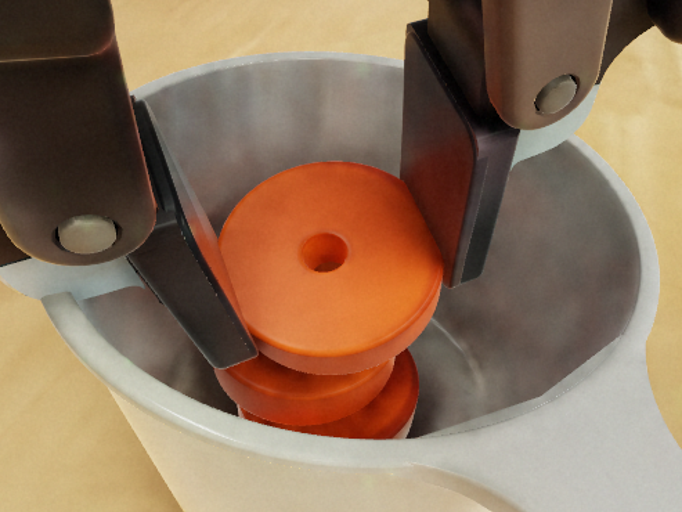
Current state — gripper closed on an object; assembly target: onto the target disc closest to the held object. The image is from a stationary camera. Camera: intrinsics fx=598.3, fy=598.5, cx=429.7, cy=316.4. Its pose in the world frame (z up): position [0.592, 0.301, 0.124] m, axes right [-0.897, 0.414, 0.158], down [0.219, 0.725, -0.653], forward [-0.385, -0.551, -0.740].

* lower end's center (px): (336, 278)
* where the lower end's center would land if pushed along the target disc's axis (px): (333, 325)

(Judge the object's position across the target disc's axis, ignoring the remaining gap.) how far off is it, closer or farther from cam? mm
closer, 2.0 mm

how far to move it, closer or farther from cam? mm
farther, 2.0 mm

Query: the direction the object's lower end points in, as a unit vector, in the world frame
[-0.20, -0.23, -0.95]

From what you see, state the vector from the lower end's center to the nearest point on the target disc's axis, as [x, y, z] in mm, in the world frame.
[4.3, -3.6, 0.0]

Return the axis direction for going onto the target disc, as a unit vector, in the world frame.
[0.00, 0.00, -1.00]
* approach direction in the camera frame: [-0.16, 0.65, 0.74]
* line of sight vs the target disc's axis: 41 degrees
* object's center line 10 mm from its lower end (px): (331, 249)
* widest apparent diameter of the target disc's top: 194 px
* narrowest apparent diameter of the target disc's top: 145 px

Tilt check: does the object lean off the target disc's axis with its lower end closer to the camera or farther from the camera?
farther

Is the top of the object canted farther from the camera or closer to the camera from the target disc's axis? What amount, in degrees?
17 degrees closer

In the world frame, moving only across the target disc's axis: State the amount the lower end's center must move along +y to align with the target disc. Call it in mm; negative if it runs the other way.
-3.6
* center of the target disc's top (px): (306, 317)
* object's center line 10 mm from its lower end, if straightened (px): (339, 235)
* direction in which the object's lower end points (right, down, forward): [-0.06, 0.41, 0.91]

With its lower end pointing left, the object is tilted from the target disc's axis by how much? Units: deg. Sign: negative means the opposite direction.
-7
